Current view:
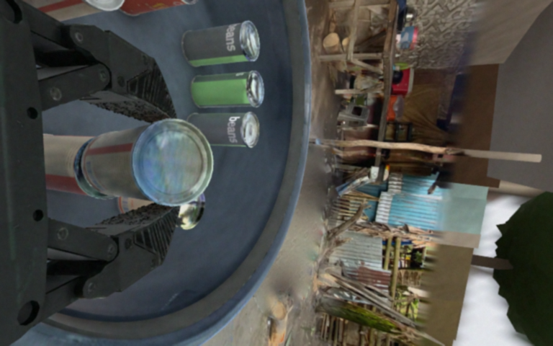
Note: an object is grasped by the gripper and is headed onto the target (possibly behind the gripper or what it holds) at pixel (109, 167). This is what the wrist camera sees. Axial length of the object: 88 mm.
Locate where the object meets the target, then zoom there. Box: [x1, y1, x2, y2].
[20, 60, 230, 270]
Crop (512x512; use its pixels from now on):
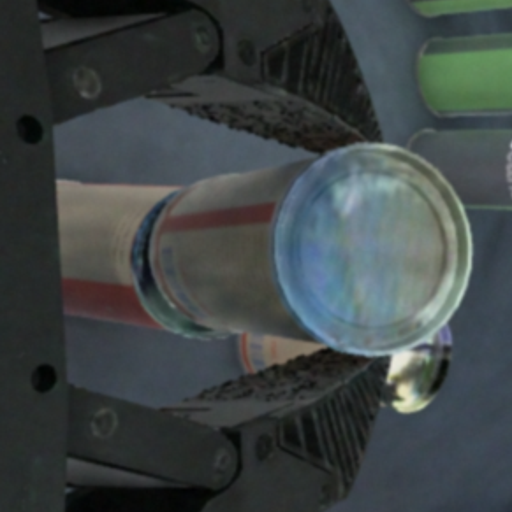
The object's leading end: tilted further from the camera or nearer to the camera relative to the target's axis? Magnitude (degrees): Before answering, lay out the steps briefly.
If it were straight, the object would be seen about 37° from end-on
It's seen about 20° from end-on
Its tail end leans 37 - 20 = 17° nearer to the camera, so its leading end points further from the camera
Answer: 17° further
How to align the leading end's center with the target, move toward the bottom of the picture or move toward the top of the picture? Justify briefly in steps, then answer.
Leading end at [241, 253], target at [219, 262]
Gap along the axis ≈ 9.9 mm
Pushed straight on, it lands at [220, 251]
Its miss has a component of 10.3 px toward the top of the picture
Scale that way ≈ 3.04 px/mm
Offset = 10.3 / 3.04 = 3.4 mm
Answer: down
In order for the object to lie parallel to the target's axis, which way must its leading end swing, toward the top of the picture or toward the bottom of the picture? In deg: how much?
2° up
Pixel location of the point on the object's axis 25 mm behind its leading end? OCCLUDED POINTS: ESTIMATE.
[274, 252]
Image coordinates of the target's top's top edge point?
[227, 184]
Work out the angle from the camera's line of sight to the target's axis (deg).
36
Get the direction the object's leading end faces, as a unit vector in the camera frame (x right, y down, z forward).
[-0.76, -0.01, 0.65]
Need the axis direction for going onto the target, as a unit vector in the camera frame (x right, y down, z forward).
[-0.91, -0.07, 0.40]
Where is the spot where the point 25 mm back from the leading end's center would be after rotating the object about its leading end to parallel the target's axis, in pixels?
[297, 258]
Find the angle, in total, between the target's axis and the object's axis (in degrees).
18
